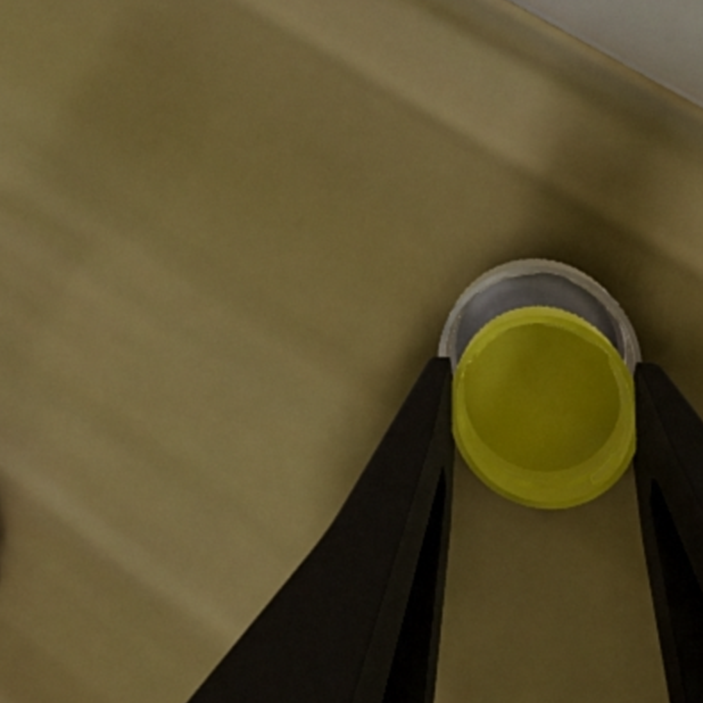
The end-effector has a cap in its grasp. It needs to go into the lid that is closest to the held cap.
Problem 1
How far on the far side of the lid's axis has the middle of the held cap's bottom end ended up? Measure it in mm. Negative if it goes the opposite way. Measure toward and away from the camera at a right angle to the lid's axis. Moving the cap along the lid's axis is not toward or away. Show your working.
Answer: Leading end at (540, 389), lid at (537, 366)
Gap along the axis ≈ 11.0 mm
Pushed straight in, it lands at (537, 367)
Its miss has a component of 1.3 px farther from the camera
Scale that way ≈ 5.08 px/mm
Offset = 1.3 / 5.08 = 0.3 mm
So: 0.3
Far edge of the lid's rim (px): (550, 461)
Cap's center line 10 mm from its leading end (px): (542, 409)
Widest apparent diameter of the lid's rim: 195 px
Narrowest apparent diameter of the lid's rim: 186 px
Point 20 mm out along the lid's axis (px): (543, 409)
